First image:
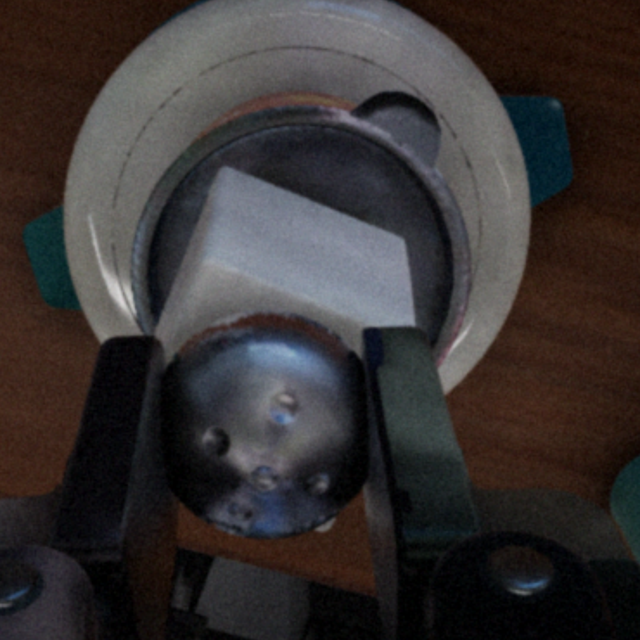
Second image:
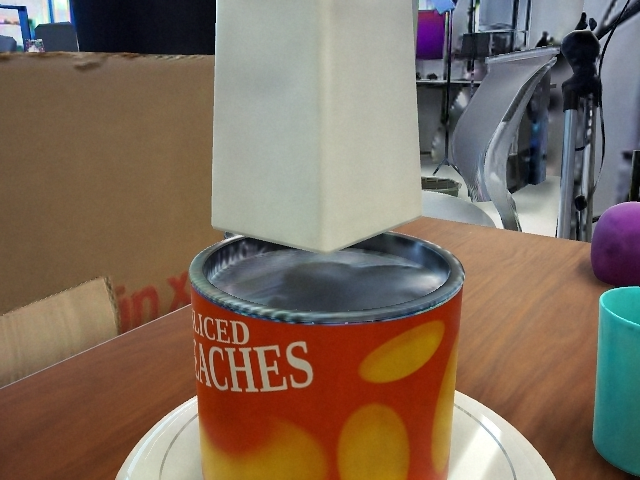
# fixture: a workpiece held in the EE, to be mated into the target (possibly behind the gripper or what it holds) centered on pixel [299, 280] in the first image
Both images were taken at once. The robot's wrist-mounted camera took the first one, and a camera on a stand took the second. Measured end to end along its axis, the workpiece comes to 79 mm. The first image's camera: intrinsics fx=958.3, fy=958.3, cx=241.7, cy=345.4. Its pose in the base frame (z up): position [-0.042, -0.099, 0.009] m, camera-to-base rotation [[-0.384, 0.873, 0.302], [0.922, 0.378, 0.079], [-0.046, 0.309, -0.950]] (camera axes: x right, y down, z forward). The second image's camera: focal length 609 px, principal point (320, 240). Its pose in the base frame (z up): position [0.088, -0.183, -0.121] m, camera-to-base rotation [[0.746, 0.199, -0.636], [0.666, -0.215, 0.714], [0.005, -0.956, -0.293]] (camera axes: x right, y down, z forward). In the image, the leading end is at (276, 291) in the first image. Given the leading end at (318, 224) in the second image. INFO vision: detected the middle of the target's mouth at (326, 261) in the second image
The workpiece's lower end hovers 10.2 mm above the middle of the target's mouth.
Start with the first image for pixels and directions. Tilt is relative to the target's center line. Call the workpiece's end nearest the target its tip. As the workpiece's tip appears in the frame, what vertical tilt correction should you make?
Tip tilted up
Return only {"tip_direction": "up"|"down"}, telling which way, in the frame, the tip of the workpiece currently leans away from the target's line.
{"tip_direction": "down"}
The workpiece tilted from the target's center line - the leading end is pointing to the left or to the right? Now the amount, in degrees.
0 degrees
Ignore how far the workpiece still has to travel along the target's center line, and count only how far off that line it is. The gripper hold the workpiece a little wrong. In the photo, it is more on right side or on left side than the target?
Left side
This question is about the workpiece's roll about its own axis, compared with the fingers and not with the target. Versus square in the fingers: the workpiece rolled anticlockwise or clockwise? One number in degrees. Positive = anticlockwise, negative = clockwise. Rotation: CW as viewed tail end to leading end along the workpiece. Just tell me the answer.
-25
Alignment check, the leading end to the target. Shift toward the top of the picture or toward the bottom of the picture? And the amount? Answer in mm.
down, 1 mm
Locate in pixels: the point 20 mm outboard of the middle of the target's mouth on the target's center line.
(300, 309)
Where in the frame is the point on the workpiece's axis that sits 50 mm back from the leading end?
(270, 374)
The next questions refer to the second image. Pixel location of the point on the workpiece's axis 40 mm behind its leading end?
(311, 40)
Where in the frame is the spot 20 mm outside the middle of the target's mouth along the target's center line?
(327, 178)
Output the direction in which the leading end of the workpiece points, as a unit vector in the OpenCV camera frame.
[0.03, 0.96, 0.28]
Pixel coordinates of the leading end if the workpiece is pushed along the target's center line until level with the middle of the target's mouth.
(318, 266)
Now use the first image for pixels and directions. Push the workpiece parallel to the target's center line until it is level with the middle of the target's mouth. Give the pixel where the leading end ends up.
(277, 277)
